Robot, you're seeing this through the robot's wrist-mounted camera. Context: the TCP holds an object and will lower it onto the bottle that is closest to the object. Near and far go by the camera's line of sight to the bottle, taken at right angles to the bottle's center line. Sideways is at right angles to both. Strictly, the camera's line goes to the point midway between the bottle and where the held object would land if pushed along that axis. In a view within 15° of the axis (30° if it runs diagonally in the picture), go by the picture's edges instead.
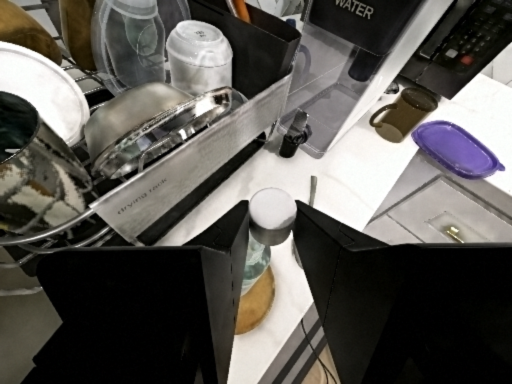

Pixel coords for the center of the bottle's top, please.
[252, 239]
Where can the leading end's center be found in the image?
[270, 225]
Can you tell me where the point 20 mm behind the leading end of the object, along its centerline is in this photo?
[272, 207]
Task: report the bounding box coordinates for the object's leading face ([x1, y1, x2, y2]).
[248, 206, 291, 246]
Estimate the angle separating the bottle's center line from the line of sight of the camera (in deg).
21°
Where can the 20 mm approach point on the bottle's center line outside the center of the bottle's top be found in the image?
[258, 225]
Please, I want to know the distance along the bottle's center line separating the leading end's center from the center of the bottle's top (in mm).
17 mm
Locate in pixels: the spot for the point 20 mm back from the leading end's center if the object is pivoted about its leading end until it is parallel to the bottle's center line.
[279, 208]
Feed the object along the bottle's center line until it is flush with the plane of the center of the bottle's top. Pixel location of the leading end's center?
[264, 236]
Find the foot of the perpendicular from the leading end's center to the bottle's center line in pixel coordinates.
[257, 228]
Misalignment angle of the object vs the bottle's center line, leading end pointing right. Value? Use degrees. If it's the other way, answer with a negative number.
9
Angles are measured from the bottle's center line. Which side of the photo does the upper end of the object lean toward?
The left.
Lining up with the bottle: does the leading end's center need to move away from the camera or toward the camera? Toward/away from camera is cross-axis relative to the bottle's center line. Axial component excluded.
toward
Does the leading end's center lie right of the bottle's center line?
yes
